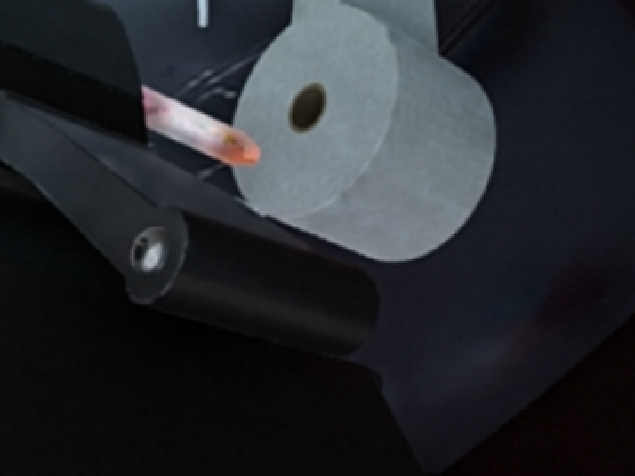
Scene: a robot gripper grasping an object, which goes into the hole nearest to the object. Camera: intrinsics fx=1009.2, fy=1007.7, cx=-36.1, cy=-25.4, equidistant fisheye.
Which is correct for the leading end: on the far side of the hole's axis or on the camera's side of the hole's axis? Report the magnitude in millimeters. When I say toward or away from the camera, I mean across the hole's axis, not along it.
camera's side, 7 mm

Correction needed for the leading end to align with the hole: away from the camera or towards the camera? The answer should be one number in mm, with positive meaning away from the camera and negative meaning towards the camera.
7

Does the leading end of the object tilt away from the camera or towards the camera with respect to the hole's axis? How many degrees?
towards, 10 deg

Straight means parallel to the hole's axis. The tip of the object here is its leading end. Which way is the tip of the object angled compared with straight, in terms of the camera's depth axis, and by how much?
Toward the camera, 10°

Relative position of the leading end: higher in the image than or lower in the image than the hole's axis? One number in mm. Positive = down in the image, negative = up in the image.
15

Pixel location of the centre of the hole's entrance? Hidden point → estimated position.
(307, 108)

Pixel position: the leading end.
(254, 156)

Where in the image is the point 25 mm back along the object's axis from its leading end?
(159, 113)

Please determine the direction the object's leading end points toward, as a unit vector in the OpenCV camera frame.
[0.89, 0.42, 0.17]

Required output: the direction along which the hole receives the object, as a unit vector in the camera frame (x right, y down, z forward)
[0.85, 0.41, 0.34]

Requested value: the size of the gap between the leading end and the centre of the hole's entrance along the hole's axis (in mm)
13 mm

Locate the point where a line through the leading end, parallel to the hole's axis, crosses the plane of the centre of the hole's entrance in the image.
(296, 175)
